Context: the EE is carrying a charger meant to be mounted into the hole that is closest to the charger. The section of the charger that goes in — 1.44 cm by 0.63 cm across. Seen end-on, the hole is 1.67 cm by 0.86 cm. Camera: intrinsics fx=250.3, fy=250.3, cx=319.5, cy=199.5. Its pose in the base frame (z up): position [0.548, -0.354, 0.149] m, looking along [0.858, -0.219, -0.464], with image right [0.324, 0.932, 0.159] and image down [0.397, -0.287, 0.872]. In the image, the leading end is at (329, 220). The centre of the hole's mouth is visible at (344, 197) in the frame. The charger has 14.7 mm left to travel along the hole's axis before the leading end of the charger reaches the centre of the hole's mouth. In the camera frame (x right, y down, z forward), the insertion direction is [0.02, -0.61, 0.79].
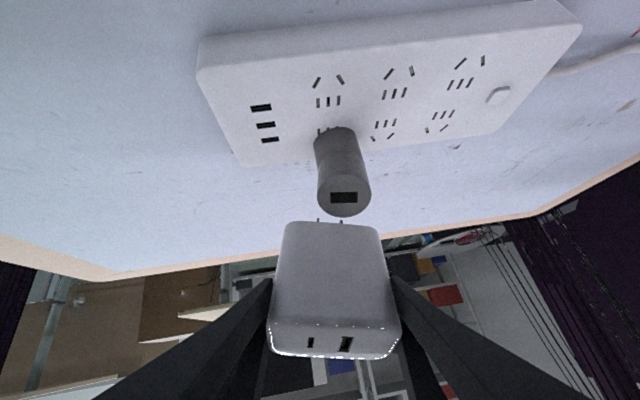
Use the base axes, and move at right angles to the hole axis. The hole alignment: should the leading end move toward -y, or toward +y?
+y
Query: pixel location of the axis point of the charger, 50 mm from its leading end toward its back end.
(331, 302)
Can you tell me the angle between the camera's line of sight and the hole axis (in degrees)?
37°
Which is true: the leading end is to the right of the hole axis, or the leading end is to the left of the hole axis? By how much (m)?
Left, 0.0093 m
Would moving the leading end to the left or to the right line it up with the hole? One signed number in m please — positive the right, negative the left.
0.0093
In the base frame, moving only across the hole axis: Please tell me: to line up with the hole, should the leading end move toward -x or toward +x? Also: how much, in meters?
-x, 0.0019 m
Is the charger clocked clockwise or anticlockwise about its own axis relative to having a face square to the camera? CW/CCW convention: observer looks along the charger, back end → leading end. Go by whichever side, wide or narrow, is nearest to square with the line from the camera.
Clockwise
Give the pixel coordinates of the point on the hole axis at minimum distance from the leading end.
(345, 213)
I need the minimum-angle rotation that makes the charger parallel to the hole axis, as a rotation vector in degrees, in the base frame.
[1, 0, 0]
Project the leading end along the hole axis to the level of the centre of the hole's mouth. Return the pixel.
(329, 204)
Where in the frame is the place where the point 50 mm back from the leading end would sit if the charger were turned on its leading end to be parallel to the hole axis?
(329, 302)
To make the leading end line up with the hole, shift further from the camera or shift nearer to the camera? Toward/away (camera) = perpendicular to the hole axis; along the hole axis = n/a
Nearer
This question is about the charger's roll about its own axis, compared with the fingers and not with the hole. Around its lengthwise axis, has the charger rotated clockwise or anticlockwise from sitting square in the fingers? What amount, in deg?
Clockwise, 8°
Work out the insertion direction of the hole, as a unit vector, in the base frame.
[0.44, 0.02, -0.90]
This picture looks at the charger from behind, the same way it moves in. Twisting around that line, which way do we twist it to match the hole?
Counterclockwise.
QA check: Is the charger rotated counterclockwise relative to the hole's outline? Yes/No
No
